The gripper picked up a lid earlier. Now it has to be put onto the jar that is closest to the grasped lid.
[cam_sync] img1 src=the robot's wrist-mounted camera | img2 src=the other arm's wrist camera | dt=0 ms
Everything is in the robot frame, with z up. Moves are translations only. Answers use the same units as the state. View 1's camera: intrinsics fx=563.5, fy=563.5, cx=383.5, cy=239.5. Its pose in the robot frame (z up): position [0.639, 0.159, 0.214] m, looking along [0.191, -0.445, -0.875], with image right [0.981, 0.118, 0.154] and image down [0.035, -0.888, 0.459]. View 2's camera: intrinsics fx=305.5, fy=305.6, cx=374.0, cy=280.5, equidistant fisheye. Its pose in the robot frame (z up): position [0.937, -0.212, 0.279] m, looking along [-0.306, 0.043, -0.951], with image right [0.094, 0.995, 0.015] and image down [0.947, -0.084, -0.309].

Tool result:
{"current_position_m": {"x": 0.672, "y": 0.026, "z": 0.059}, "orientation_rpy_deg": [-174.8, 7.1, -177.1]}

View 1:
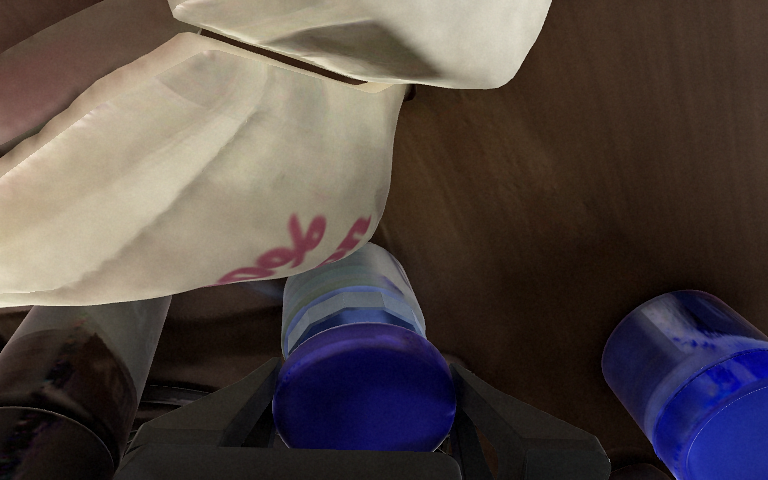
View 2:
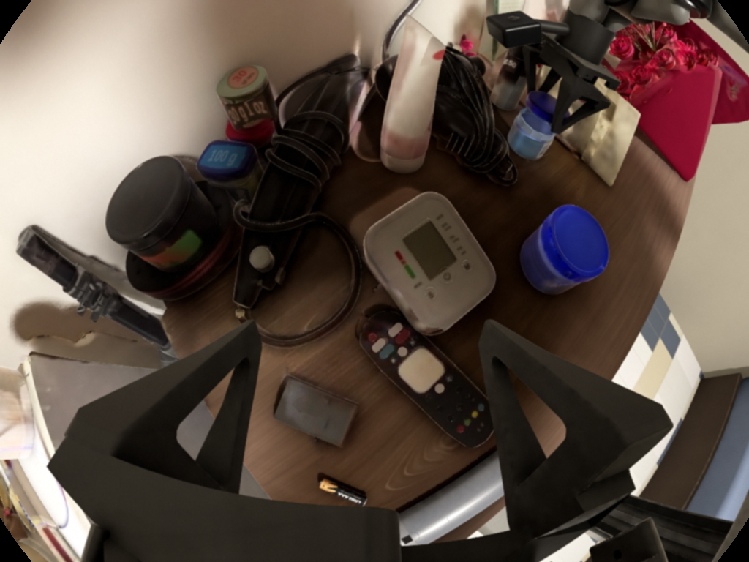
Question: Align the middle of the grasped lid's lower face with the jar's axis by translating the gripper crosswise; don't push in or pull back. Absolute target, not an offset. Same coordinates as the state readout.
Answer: {"x": 0.672, "y": 0.022, "z": 0.059}
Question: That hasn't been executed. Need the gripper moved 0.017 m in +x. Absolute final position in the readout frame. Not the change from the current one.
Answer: {"x": 0.689, "y": 0.026, "z": 0.059}
